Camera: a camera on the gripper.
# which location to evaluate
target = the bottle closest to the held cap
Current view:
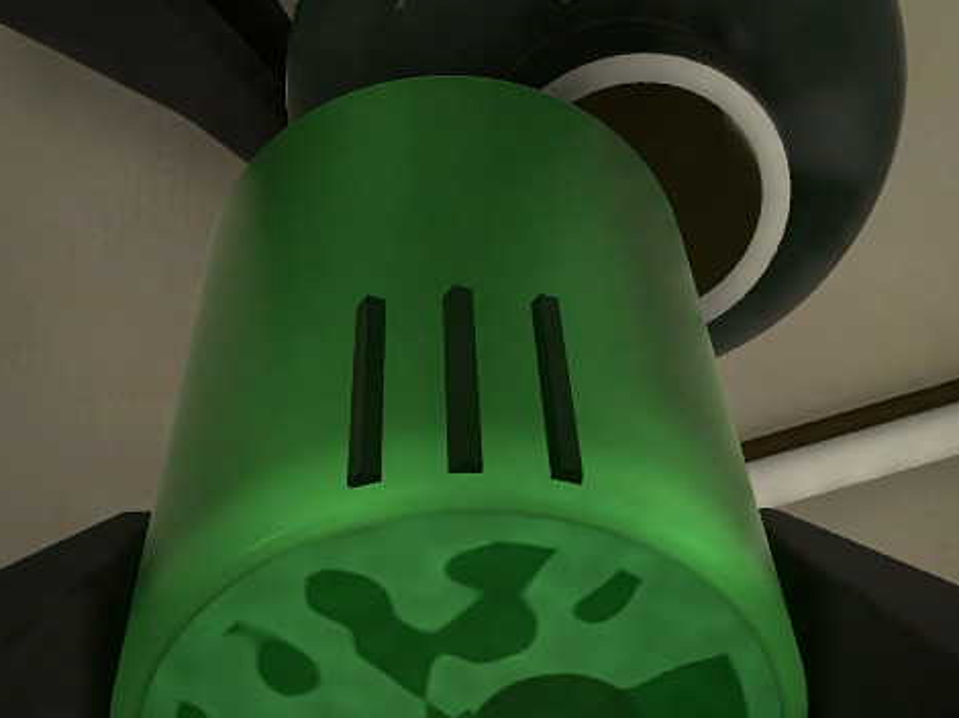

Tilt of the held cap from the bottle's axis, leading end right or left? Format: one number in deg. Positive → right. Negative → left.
+2
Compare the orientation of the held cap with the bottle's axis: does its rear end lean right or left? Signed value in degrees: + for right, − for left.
-2
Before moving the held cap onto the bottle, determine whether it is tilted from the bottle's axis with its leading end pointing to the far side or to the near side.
near side
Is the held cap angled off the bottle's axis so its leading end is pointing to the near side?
yes
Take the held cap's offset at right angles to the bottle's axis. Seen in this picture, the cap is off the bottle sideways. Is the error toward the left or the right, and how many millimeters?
Toward the left, 16.2 mm
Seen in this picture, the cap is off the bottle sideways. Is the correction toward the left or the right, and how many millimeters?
Toward the right, 16.2 mm
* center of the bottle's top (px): [639, 207]
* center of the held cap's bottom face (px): [447, 288]
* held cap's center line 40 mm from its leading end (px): [460, 684]
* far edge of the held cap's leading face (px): [495, 469]
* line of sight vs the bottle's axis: 23°
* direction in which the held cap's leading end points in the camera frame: [-0.06, -0.51, 0.86]
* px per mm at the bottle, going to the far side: 11.4
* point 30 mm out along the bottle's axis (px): [705, 380]
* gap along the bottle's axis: 7.3 mm
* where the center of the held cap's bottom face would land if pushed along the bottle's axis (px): [444, 251]
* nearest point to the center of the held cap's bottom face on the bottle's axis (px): [652, 242]
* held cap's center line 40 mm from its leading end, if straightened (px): [467, 599]
